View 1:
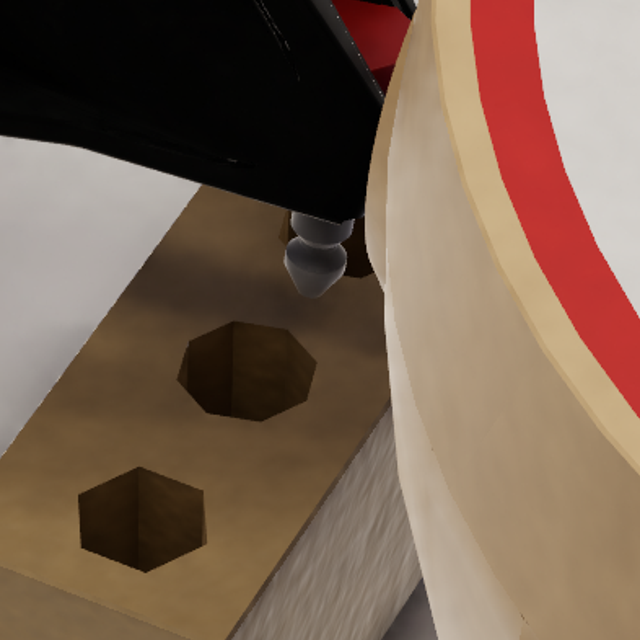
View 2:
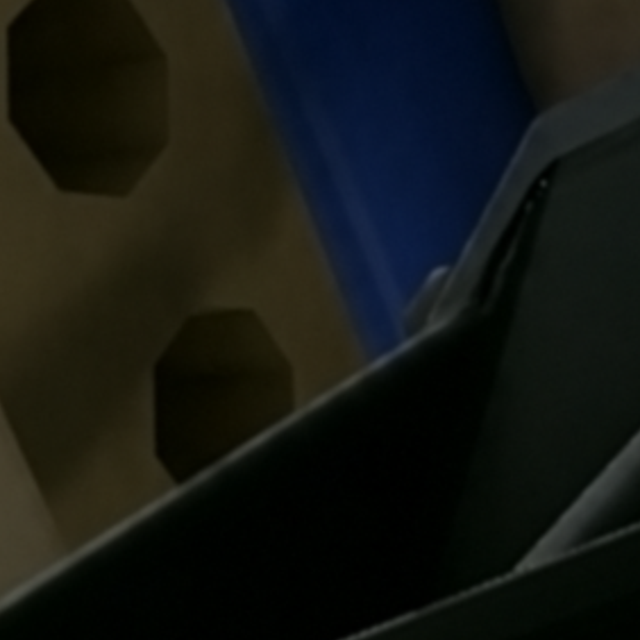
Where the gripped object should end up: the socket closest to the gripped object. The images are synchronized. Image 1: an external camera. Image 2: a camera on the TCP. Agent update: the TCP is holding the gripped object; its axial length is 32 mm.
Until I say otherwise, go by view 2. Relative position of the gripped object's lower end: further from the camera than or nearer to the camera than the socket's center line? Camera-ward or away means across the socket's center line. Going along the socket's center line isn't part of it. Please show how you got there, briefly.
View 2: leading end at [412, 328], socket at [227, 410]
View 1: leading end at [309, 292], socket at [247, 371]
Let g be the gap along the axis, d the offset away from view 2's camera, and s the offset downward in view 2
s ≈ -4.3 mm
In view 2 it looks 11.6 mm out along the axis: 0.75 g + 0.66 d + 0.01 s = 11.6
In view 1 it looks 7.8 mm out along the axis: 0.7 g - 0.57 d - 0.44 s = 7.8
Solving: g = 11.8 mm, d = 4.2 mm
=> Further
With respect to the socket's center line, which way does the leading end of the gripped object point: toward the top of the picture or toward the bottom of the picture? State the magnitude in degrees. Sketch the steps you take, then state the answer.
Leading end at [412, 328]
10 mm back along its center line: [537, 288]
If it were straight, that would be at [545, 316]
The difference has a component of 28.7 px toward the top of the picture
At about 16.45 px/mm, that's 28.7 / 16.45 = 1.7 mm
Its rear end leans asin(1.7 / 10) = 10° that way, so its leading end points toward the bottom of the picture
=> Down, 10°
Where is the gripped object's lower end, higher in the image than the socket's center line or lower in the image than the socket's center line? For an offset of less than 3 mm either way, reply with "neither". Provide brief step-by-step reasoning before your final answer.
Leading end at [412, 328], socket at [227, 410]
Gap along the axis ≈ 11.9 mm
Pushed straight in, it lands at [265, 340]
Its miss has a component of 66.0 px toward the top of the picture
Scale that way ≈ 15.48 px/mm
Offset = 66.0 / 15.48 = 4.3 mm
=> Higher
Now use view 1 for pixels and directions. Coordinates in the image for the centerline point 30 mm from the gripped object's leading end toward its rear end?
[354, 42]
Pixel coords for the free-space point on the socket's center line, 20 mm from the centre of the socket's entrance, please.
[250, 226]
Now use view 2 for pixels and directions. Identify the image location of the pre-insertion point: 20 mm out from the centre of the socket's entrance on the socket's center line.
[485, 392]
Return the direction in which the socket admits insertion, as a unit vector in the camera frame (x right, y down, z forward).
[-0.88, 0.10, 0.47]
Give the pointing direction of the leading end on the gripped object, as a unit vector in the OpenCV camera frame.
[-0.83, 0.27, 0.48]
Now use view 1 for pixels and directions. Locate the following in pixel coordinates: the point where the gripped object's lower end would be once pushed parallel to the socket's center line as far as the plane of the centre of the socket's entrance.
[306, 377]
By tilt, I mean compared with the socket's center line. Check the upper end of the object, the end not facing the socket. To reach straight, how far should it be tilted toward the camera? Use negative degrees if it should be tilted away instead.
8°
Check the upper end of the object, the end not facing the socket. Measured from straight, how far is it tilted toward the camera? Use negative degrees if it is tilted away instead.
-8°
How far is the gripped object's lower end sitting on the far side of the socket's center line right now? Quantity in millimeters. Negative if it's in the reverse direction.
-0.6
